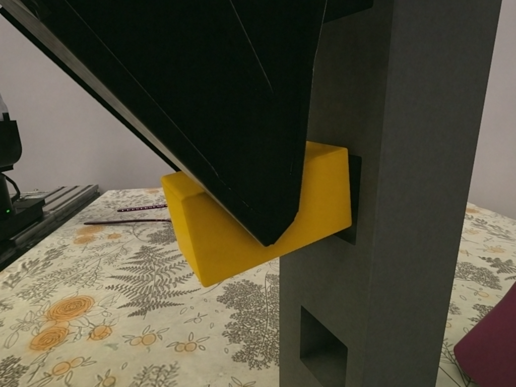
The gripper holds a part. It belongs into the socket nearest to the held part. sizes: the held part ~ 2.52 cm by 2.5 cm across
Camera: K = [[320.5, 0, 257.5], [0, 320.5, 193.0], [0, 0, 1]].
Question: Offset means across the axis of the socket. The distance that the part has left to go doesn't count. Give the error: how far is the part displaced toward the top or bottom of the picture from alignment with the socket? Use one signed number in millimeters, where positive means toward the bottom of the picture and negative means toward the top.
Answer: -4.5 mm
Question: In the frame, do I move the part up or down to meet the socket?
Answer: down
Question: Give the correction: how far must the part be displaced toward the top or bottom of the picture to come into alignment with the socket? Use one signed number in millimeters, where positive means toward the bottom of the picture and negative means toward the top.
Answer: +4.5 mm
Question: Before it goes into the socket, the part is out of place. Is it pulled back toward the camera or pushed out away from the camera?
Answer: Pulled back
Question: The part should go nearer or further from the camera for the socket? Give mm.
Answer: Further, 4.1 mm.
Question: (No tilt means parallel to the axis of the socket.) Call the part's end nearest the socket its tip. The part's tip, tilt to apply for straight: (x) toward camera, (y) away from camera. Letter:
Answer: y
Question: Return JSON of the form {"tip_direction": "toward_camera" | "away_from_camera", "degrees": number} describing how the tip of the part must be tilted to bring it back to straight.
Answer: {"tip_direction": "away_from_camera", "degrees": 4}
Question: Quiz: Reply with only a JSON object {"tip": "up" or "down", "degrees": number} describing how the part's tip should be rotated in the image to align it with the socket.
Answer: {"tip": "down", "degrees": 8}
